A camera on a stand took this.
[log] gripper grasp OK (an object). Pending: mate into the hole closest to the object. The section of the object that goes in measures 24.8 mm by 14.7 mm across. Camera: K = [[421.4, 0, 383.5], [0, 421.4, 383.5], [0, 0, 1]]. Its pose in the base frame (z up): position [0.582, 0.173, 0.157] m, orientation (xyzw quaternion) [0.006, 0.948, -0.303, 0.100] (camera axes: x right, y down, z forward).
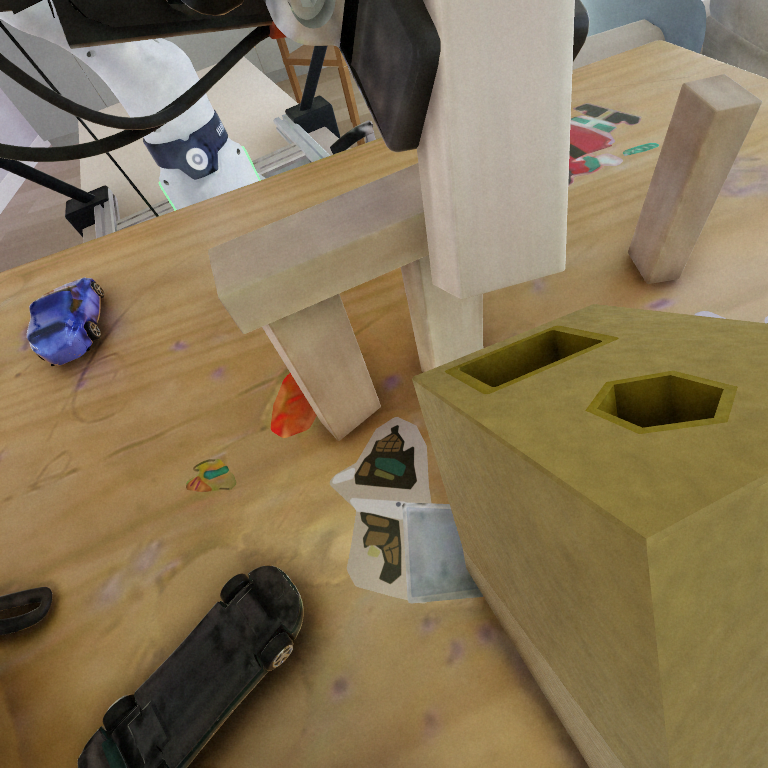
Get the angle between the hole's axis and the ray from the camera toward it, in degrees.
69 deg
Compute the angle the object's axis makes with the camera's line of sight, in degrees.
73 deg
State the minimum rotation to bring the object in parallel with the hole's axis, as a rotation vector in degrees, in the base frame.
[7, 8, 3]
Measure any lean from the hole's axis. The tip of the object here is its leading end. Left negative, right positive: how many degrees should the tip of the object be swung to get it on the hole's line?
9°
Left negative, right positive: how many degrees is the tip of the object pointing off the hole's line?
-9°
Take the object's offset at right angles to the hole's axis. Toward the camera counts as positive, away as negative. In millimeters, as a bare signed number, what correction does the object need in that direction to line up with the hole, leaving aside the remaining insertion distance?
3
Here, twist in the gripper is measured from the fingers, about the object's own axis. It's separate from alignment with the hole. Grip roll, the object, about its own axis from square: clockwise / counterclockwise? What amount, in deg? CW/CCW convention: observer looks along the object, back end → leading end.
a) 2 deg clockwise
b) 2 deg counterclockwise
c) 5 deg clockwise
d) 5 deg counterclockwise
c
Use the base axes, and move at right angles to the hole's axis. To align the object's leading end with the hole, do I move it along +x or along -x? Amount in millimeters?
-x, 3 mm
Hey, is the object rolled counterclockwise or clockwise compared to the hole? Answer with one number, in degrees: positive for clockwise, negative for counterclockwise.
1
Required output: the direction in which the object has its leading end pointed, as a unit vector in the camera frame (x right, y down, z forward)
[0.17, 0.86, 0.48]
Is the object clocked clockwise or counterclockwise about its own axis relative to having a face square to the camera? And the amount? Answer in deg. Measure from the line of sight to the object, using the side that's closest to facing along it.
counterclockwise, 31 deg
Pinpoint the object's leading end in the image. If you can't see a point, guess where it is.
[496, 278]
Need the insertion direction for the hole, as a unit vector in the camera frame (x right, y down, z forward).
[0.29, 0.89, 0.34]
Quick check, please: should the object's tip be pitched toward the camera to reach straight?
Yes
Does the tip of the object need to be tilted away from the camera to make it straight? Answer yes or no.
no
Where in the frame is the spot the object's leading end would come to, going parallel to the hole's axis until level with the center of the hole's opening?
[511, 353]
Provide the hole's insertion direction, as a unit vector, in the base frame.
[-0.16, 0.52, -0.84]
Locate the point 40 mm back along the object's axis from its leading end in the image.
[487, 53]
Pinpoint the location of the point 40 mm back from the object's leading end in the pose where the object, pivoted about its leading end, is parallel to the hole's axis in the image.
[453, 70]
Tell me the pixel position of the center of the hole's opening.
[526, 355]
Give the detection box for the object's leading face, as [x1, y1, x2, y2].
[431, 260, 566, 301]
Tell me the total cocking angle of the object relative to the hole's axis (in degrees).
11 deg
